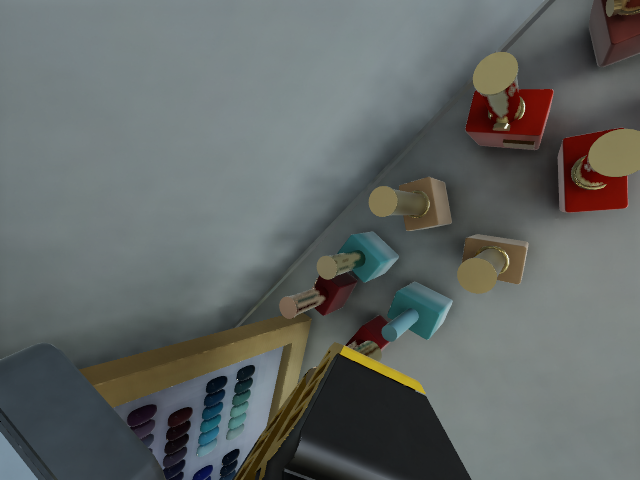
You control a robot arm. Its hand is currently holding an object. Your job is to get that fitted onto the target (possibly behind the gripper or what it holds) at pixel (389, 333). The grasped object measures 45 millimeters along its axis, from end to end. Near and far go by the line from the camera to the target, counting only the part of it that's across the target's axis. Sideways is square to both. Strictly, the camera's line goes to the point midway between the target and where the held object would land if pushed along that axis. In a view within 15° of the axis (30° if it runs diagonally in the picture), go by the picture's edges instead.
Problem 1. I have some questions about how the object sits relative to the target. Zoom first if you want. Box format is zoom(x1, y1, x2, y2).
zoom(330, 300, 430, 400)
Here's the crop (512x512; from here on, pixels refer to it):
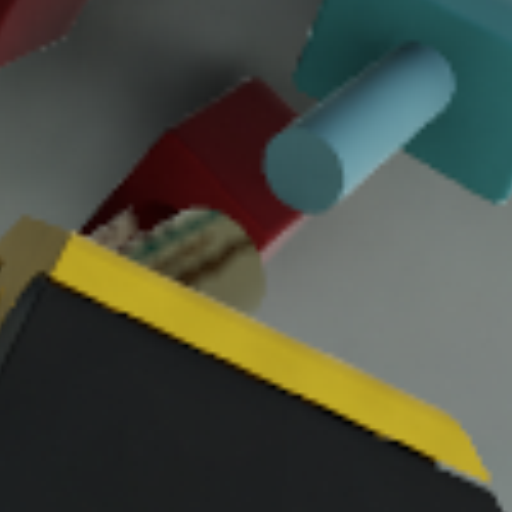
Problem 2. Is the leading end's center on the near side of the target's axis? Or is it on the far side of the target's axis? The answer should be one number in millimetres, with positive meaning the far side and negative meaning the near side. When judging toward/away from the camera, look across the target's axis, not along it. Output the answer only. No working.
8.3
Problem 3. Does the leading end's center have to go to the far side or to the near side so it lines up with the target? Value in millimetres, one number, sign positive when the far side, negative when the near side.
-8.3
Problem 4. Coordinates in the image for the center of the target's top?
(303, 171)
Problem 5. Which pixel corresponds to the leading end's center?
(210, 269)
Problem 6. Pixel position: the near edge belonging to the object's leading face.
(249, 237)
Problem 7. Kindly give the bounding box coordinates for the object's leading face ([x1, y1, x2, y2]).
[158, 207, 265, 330]
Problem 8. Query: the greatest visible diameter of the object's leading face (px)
129
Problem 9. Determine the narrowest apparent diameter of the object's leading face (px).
98
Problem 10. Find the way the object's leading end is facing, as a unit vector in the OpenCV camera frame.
[0.62, -0.02, 0.79]
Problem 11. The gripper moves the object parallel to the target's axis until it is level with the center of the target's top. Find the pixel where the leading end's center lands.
(263, 224)
